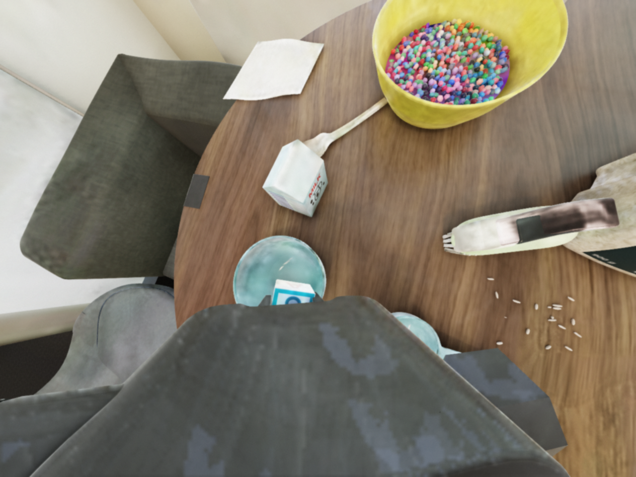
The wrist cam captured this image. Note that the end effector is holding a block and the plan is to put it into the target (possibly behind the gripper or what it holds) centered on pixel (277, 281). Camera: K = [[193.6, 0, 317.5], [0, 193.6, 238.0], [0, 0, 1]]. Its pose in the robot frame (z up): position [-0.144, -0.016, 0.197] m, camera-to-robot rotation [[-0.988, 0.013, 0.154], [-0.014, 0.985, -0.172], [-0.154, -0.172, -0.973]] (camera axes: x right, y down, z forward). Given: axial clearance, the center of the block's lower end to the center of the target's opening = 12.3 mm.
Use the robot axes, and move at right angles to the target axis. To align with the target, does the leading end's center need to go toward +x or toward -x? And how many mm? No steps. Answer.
+x, 17 mm

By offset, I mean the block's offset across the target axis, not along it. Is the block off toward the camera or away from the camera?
toward the camera

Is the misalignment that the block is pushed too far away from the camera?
No
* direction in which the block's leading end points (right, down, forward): [-0.17, 0.01, 0.99]

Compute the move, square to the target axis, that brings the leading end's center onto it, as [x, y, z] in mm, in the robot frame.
[17.4, -13.3, 0.0]
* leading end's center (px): (290, 298)
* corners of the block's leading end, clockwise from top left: (276, 278), (310, 284), (304, 318), (269, 314)

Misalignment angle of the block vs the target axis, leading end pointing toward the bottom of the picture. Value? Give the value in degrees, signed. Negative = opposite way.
-14

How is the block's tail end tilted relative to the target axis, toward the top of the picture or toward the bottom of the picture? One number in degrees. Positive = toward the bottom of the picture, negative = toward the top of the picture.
14

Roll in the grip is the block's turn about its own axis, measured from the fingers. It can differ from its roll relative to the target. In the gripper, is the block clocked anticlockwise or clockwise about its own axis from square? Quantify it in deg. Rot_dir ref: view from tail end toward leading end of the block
clockwise, 12°
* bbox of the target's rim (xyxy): [234, 237, 322, 330]

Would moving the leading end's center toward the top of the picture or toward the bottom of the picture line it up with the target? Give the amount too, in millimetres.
up, 17 mm

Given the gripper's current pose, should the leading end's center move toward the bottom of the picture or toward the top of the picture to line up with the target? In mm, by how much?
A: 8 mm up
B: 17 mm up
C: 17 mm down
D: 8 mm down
B
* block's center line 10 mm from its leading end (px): (290, 302)
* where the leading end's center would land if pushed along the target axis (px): (294, 297)

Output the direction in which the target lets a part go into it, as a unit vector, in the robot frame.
[0.00, 0.00, -1.00]

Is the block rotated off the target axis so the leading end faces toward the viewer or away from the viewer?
away

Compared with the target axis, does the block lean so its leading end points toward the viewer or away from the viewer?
away

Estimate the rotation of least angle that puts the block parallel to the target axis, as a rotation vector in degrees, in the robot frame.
[9, 19, 0]
